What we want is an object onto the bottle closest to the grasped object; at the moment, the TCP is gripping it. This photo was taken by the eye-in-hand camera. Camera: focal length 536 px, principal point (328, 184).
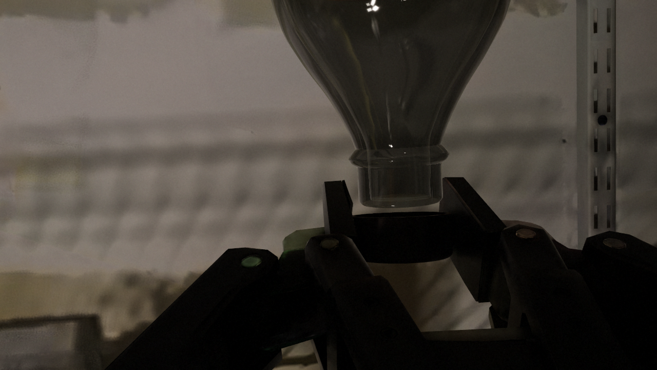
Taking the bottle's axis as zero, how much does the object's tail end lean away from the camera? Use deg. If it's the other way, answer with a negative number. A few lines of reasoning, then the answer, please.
Leading end at (400, 214)
10 mm back along its center line: (401, 247)
If it were straight, that would be at (401, 247)
The difference has a component of 0.7 px closer to the camera
At about 0.72 px/mm, that's 0.7 / 0.72 = 1.0 mm
Its tail end leans asin(1.0 / 10) = 6° that way, so its leading end points farther from the camera
=> -6
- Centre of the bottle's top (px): (400, 202)
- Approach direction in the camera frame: [-0.05, -0.99, -0.10]
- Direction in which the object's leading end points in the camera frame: [-0.04, -1.00, 0.01]
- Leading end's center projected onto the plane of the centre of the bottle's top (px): (399, 202)
